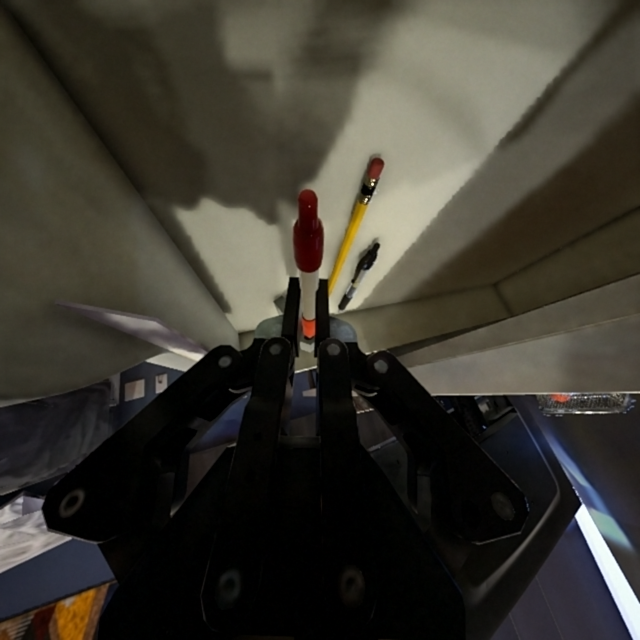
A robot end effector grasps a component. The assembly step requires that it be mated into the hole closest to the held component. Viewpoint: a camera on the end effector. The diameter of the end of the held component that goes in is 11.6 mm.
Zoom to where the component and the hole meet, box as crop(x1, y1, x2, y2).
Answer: crop(260, 270, 360, 370)
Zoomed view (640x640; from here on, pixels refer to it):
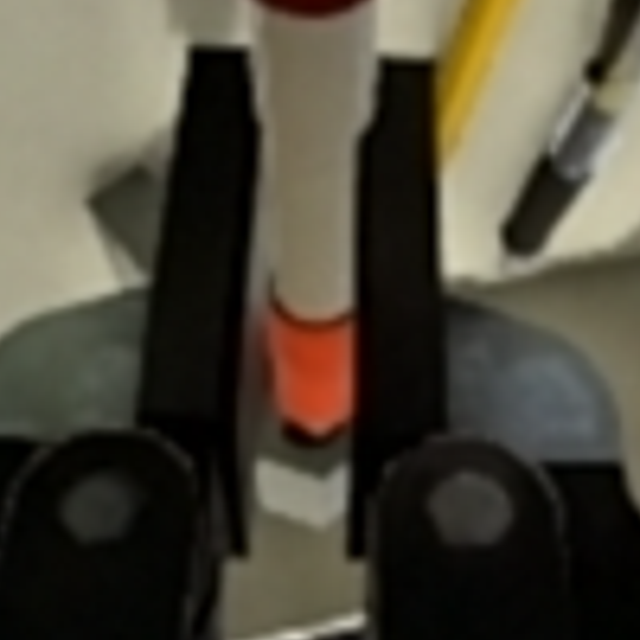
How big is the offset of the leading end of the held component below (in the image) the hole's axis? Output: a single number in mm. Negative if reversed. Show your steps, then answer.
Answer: Leading end at (318, 420), hole at (310, 410)
Gap along the axis ≈ 10.2 mm
Pushed straight in, it lands at (318, 436)
Its miss has a component of 26.4 px down in the image
Scale that way ≈ 6.12 px/mm
Offset = 26.4 / 6.12 = 4.3 mm
Answer: 4.3
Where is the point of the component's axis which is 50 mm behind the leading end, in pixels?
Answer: (318, 302)
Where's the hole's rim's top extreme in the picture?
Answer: (310, 371)
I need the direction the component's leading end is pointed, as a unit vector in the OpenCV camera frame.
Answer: [-0.05, 0.34, 0.94]
